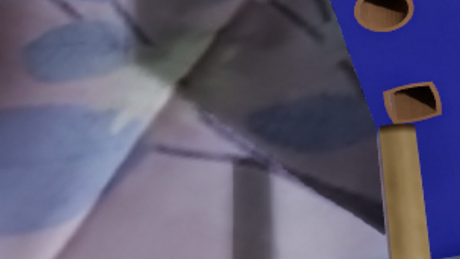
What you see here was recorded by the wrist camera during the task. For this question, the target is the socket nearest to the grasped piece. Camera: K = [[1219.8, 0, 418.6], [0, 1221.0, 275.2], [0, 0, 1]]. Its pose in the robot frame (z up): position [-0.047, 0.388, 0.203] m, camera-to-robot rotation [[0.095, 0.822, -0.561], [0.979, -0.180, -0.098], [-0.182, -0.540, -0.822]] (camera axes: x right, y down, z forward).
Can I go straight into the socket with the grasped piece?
Not yet. Roll the grasped piece 13° counterclockwise, as seen from its rear end. Move the grasped piece 3 mm right and 4 mm farther from the camera. Then push it straight in.
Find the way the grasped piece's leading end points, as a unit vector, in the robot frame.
[-1.00, 0.00, -0.03]
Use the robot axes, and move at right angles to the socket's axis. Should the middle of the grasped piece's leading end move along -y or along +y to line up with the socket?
+y
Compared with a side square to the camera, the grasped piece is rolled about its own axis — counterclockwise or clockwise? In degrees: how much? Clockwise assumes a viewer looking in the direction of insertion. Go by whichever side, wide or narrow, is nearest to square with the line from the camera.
clockwise, 5°
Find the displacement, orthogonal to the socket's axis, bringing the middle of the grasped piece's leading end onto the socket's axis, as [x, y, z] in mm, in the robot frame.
[0.0, 2.6, -4.0]
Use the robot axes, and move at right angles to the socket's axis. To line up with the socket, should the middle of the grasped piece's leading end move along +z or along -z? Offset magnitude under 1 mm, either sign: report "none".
-z
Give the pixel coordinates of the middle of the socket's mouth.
(412, 103)
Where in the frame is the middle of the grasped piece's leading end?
(396, 133)
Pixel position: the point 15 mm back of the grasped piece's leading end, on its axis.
(404, 211)
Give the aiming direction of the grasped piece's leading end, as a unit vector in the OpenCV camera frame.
[-0.09, -0.81, 0.58]
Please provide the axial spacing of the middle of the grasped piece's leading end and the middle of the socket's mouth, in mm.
9 mm
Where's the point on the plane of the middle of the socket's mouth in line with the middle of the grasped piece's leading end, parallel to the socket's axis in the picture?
(391, 89)
